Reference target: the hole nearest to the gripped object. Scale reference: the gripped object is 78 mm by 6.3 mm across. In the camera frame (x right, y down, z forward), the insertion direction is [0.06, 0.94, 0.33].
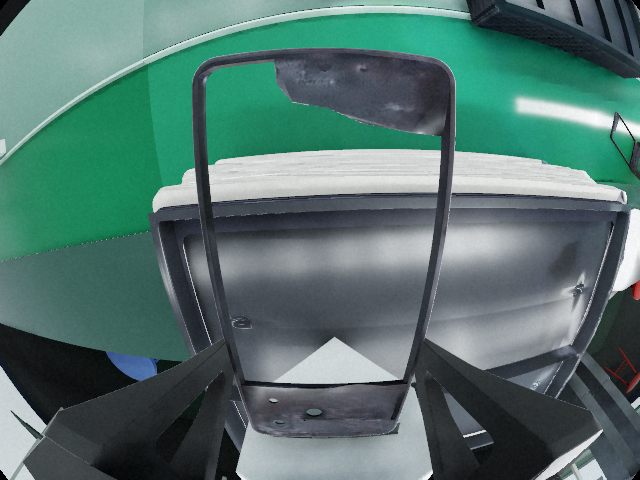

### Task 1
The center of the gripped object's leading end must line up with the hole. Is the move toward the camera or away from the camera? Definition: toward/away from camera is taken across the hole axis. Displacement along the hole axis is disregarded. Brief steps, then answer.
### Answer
Leading end at (323, 433), hole at (335, 432)
Gap along the axis ≈ 11.2 mm
Pushed straight in, it lands at (324, 442)
Its miss has a component of 8.7 px toward the camera
Scale that way ≈ 1.36 px/mm
Offset = 8.7 / 1.36 = 6.4 mm
Answer: away
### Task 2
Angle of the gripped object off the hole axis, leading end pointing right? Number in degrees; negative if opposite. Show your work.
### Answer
Leading end at (323, 433)
50 mm back along its center line: (324, 379)
If it were straight, that would be at (318, 377)
The difference has a component of 6.0 px right
At about 2.33 px/mm, that's 6.0 / 2.33 = 2.6 mm
Its tail end leans asin(2.6 / 50) = 3° that way, so its leading end points left
Answer: -3
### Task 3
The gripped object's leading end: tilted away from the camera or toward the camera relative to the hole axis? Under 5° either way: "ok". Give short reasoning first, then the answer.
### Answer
Leading end at (323, 433)
50 mm back along its center line: (324, 379)
If it were straight, that would be at (318, 377)
The difference has a component of 1.6 px toward the camera
At about 1.67 px/mm, that's 1.6 / 1.67 = 1.0 mm
Its tail end leans asin(1.0 / 50) = 1° that way, so its leading end points away from the camera
Answer: ok
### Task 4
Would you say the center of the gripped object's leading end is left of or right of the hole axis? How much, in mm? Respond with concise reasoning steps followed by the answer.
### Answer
Leading end at (323, 433), hole at (335, 432)
Gap along the axis ≈ 11.2 mm
Pushed straight in, it lands at (324, 442)
Its miss has a component of 11.4 px left
Scale that way ≈ 1.71 px/mm
Offset = 11.4 / 1.71 = 6.7 mm
Answer: left, 6.7 mm
